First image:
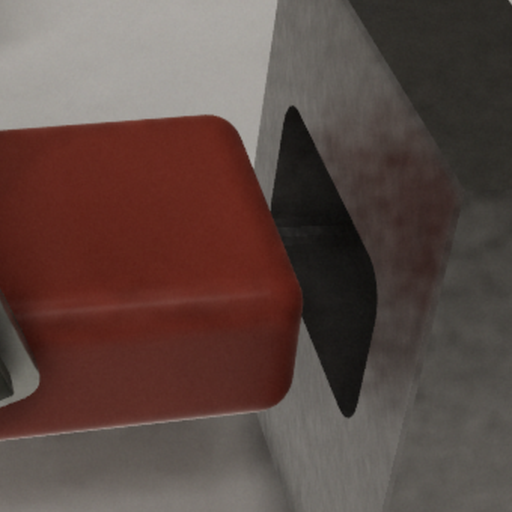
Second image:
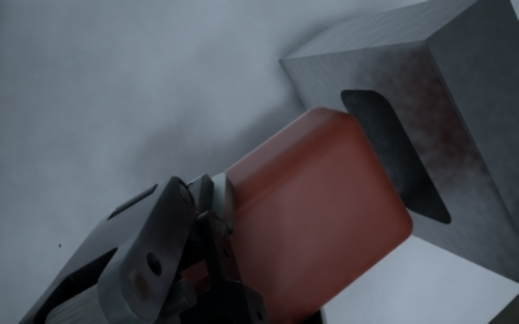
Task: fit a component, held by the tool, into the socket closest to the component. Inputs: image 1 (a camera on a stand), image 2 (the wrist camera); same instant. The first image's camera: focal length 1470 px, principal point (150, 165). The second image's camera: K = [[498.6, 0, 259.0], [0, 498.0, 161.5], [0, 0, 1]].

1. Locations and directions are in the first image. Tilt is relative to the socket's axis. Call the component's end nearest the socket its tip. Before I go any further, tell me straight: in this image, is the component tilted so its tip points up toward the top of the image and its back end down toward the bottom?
Yes
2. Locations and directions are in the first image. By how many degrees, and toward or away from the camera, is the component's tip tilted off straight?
2 degrees, toward the camera.
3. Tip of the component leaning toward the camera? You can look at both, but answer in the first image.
Yes
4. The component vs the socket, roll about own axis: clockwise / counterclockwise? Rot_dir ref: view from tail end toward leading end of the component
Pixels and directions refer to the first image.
Clockwise
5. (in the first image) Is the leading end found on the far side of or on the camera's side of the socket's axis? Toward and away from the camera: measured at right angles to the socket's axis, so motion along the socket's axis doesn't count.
Far side
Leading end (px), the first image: (266, 252)
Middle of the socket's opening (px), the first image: (317, 254)
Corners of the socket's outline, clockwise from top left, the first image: (288, 90), (383, 284), (350, 436), (266, 230)
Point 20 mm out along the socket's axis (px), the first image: (224, 258)
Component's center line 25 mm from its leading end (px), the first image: (149, 263)
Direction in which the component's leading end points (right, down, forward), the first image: [0.98, -0.08, 0.17]
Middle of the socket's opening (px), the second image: (394, 156)
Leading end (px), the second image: (371, 164)
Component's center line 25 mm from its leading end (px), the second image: (325, 198)
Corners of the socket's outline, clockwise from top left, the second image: (335, 89), (383, 90), (457, 228), (402, 207)
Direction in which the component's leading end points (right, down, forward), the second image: [0.80, -0.59, 0.13]
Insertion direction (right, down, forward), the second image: [0.79, -0.59, 0.18]
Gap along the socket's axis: 10.1 mm
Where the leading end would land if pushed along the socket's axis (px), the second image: (388, 150)
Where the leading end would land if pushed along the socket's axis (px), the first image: (312, 250)
